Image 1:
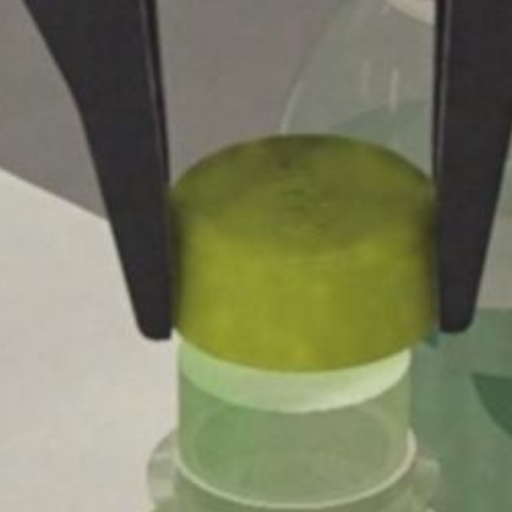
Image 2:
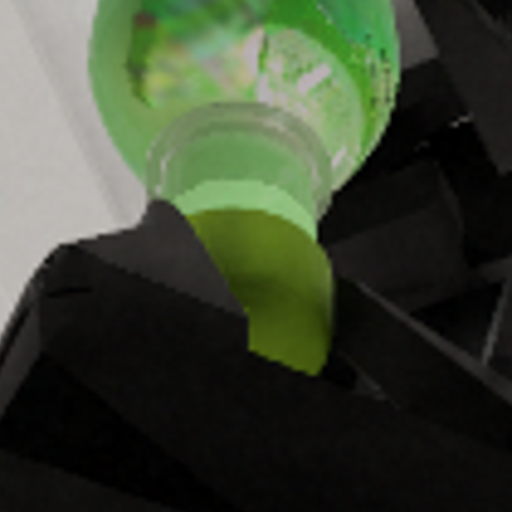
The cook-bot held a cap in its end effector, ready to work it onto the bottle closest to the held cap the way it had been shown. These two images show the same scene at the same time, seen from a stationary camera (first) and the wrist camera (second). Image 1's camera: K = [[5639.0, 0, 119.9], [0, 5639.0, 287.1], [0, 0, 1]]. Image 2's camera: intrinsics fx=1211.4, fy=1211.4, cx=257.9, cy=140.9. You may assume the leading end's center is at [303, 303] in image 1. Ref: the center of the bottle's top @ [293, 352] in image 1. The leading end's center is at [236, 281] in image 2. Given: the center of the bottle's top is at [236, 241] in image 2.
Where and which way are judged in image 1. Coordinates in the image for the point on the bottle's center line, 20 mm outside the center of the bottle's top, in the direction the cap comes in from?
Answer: [293, 192]

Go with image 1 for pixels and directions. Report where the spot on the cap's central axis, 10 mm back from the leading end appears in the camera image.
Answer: [302, 223]

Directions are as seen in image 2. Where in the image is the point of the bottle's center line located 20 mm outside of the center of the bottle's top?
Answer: [231, 330]

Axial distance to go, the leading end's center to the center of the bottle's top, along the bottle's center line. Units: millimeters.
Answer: 7.2 mm

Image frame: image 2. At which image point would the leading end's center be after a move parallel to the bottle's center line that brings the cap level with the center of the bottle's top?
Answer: [237, 250]

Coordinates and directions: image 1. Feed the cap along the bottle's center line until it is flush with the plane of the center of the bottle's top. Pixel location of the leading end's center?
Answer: [303, 360]

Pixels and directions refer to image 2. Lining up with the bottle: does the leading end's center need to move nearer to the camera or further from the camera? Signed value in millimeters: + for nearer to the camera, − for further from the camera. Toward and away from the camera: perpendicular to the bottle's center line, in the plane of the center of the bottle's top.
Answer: +2.0
